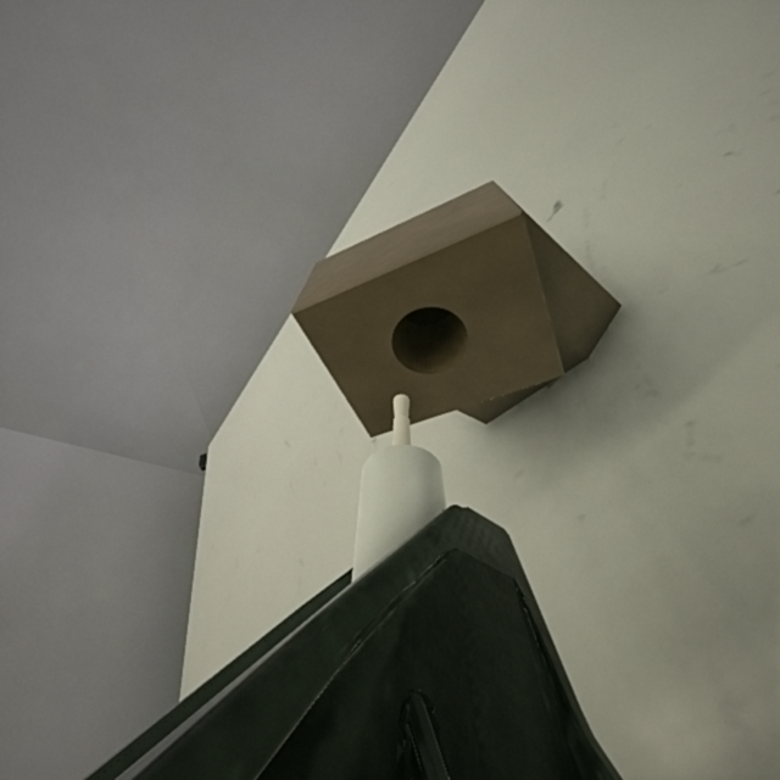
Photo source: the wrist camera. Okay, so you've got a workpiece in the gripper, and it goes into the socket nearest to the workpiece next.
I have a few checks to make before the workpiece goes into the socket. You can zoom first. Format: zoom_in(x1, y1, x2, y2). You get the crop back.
zoom_in(260, 240, 630, 610)
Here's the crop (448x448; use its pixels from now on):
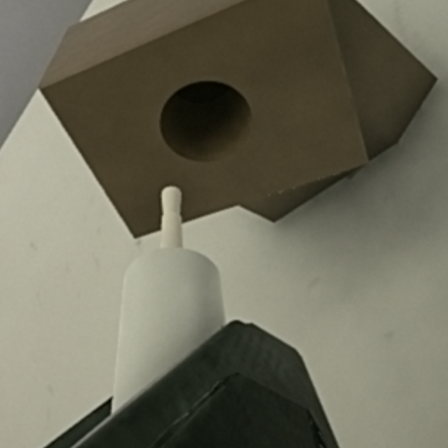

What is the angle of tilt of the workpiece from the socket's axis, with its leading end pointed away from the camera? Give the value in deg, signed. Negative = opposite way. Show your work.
Leading end at (171, 191)
30 mm back along its center line: (172, 308)
If it were straight, that would be at (169, 310)
The difference has a component of 1.0 px nearer to the camera
At about 4.44 px/mm, that's 1.0 / 4.44 = 0.2 mm
Its rear end leans asin(0.2 / 30) = 0° that way
Answer: 0

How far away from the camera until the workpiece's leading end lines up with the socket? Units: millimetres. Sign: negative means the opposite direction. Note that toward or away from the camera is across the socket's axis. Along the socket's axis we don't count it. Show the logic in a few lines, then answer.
Leading end at (171, 191), socket at (205, 123)
Gap along the axis ≈ 14.3 mm
Pushed straight in, it lands at (172, 152)
Its miss has a component of 27.7 px further from the camera
Scale that way ≈ 3.97 px/mm
Offset = 27.7 / 3.97 = 7.0 mm
Answer: -7.0

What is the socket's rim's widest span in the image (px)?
93 px

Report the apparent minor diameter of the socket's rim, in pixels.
81 px

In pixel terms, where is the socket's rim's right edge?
(252, 121)

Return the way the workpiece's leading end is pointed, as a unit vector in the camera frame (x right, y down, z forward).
[0.01, -0.57, 0.82]
